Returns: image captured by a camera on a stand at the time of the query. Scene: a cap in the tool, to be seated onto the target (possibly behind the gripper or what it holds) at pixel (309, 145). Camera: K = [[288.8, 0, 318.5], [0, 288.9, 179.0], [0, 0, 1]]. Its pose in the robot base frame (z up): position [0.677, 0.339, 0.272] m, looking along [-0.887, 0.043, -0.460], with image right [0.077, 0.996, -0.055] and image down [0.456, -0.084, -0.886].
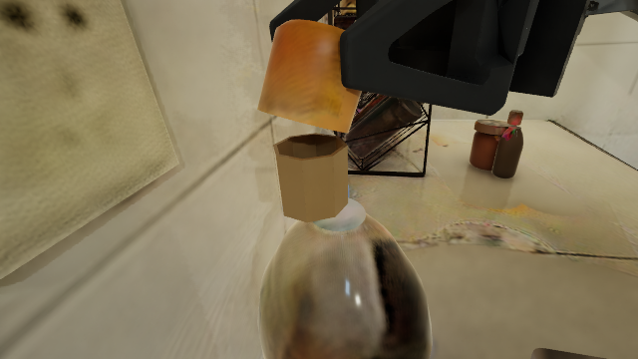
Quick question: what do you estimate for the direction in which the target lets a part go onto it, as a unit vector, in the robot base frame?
[0.00, 0.00, -1.00]

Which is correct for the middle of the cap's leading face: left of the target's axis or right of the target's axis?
Left

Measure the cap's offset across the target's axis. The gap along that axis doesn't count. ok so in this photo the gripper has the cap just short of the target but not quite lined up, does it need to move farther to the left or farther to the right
farther to the right

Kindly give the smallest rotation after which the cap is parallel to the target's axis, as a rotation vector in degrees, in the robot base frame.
[19, 13, 0]

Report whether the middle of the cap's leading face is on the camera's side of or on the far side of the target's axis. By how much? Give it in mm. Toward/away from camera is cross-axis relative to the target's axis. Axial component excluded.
Camera's side, 0.9 mm

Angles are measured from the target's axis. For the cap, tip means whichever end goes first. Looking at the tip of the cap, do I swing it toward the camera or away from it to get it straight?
Away

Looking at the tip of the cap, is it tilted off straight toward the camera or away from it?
Toward

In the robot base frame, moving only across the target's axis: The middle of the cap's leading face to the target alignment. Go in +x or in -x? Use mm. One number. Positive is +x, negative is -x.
-0.9

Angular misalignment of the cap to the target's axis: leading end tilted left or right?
Left

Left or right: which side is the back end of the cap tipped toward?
Right

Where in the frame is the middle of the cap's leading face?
(303, 120)

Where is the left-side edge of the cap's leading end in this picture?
(256, 108)

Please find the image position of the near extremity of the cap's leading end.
(307, 124)

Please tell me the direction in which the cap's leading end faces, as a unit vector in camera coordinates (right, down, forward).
[-0.25, 0.94, 0.22]

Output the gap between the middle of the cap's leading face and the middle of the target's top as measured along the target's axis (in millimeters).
9.8 mm

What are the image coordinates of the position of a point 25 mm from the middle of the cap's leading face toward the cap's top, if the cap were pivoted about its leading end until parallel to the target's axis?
(297, 44)

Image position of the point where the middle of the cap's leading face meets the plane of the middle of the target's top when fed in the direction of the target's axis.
(305, 146)

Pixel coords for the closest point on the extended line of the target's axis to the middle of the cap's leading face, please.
(307, 119)
